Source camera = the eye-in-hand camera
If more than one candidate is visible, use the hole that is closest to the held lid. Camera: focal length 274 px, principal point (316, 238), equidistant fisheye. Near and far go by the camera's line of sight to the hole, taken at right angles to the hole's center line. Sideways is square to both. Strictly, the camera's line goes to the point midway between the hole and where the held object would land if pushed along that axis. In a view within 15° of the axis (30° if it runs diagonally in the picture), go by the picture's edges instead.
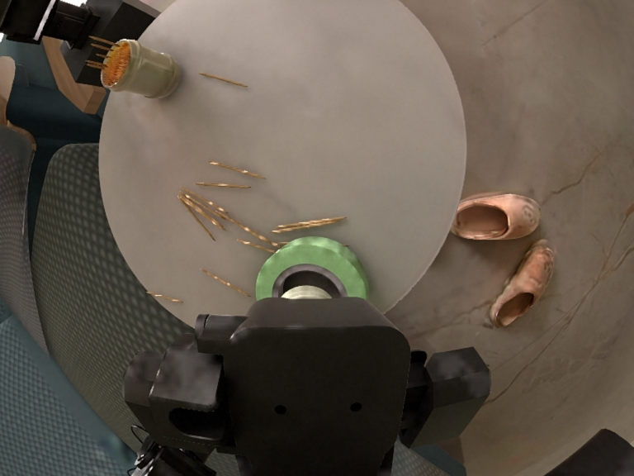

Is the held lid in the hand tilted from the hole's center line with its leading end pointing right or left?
Left
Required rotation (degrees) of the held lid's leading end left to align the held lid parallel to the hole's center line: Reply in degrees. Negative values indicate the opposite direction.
-14
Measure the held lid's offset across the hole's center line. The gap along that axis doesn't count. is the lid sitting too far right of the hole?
yes
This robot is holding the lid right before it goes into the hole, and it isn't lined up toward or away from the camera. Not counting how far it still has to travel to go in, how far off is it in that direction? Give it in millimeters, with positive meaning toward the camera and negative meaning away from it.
-4.8 mm
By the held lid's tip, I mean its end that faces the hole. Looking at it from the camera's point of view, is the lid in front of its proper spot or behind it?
behind
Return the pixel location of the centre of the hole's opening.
(309, 300)
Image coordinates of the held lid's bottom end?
(306, 312)
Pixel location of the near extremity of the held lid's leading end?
(318, 287)
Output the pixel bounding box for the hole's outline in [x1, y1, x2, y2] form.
[278, 270, 341, 328]
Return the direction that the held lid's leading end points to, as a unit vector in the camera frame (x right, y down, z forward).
[-0.06, -0.25, 0.97]
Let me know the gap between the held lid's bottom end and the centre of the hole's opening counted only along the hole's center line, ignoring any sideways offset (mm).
10.2
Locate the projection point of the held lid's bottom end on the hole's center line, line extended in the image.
(306, 306)
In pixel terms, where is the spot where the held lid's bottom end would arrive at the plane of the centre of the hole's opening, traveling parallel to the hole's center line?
(309, 306)
